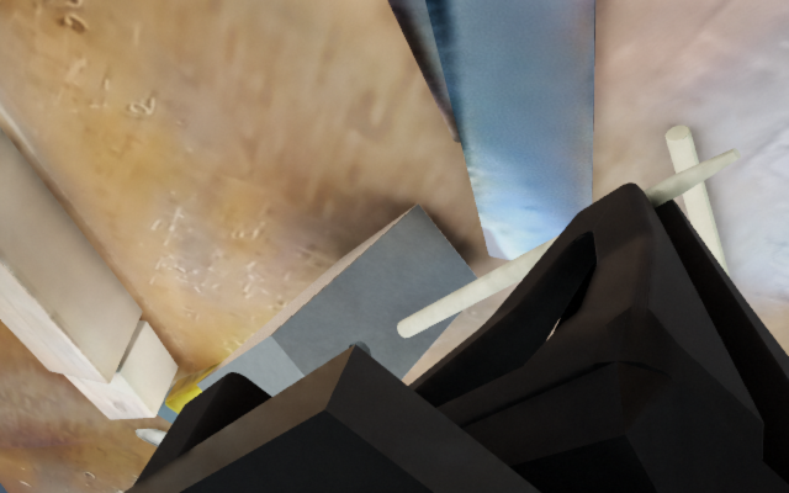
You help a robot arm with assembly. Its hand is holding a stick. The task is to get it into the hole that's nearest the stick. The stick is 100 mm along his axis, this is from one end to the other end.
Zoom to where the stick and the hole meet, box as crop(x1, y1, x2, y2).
crop(280, 260, 440, 420)
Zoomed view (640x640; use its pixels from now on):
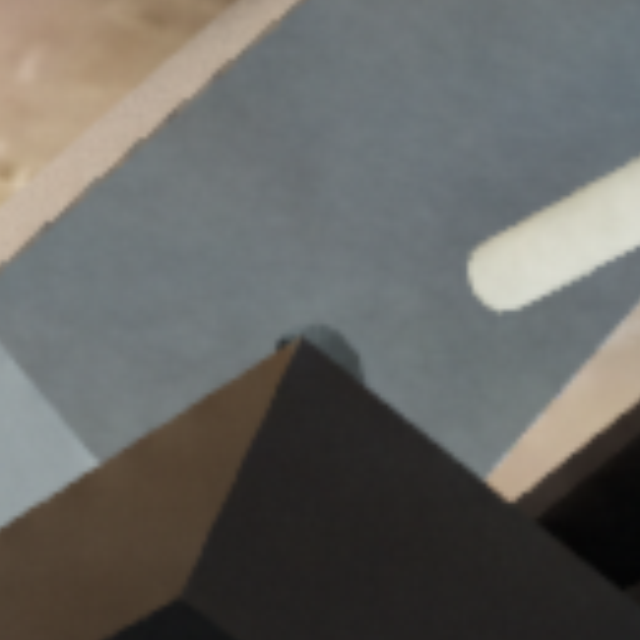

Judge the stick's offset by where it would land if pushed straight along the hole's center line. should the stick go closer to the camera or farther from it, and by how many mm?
closer to the camera, 7.1 mm

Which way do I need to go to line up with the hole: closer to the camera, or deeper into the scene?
Closer to the camera.

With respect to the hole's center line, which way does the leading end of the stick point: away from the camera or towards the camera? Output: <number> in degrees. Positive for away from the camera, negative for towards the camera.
0

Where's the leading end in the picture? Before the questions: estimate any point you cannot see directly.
[498, 276]

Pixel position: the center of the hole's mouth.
[319, 374]

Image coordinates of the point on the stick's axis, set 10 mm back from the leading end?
[587, 228]

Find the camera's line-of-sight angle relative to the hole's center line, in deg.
37

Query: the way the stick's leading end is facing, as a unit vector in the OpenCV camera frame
[-0.56, 0.38, 0.74]

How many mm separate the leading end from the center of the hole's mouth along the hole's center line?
12.8 mm

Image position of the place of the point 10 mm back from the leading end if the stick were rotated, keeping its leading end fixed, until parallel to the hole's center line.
[588, 228]

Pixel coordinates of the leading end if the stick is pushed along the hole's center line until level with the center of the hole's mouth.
[391, 333]
